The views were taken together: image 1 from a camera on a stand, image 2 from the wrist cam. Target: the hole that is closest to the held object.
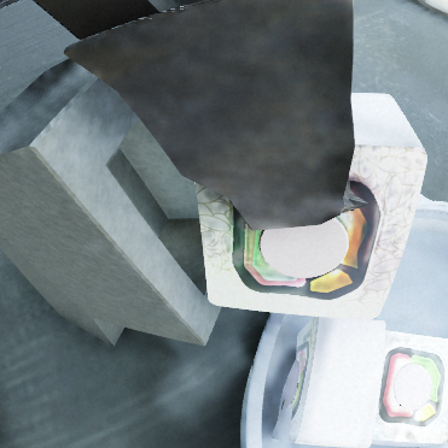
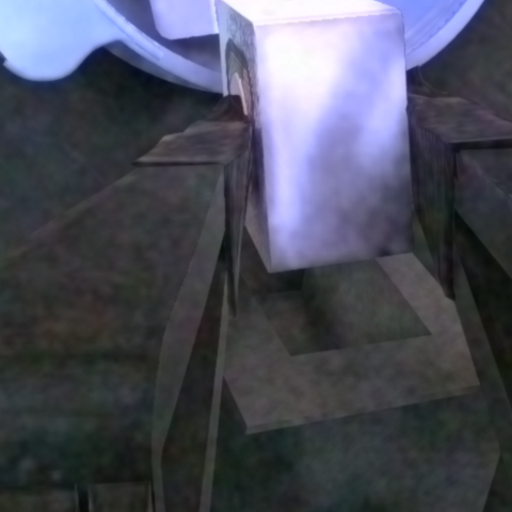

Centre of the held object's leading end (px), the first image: [214, 202]
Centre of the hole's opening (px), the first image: [185, 197]
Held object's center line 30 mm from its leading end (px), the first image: [361, 210]
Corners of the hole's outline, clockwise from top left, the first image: [161, 85], [235, 216], [203, 297], [104, 166]
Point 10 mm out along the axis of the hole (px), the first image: [227, 194]
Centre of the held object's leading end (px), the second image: [313, 223]
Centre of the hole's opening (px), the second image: [307, 262]
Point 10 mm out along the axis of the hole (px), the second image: [318, 210]
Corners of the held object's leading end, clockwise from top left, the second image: [230, 196], [345, 181], [414, 256], [270, 277]
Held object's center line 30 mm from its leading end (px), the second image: [302, 45]
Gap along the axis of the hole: 6.4 mm
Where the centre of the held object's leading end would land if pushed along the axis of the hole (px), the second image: [306, 256]
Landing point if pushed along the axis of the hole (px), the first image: [188, 204]
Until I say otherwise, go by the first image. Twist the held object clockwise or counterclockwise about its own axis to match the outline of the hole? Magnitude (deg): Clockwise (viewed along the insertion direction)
Counterclockwise, 12°
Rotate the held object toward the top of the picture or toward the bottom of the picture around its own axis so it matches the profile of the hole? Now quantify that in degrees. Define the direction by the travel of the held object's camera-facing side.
Down, 12°
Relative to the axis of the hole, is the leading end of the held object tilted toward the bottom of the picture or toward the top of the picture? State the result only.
Up
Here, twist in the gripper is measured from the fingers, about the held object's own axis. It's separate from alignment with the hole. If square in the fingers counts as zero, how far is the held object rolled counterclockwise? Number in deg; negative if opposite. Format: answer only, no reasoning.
10
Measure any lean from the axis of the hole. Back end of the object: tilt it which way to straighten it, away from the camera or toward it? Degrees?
Toward the camera, 17°
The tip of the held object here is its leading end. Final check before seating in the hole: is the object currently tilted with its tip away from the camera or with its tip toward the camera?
It is tilted with its tip 17° toward the camera.
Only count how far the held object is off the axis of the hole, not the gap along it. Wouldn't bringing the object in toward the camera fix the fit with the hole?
Yes
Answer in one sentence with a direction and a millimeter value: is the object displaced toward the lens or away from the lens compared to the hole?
It is displaced 0.9 mm away from the lens.
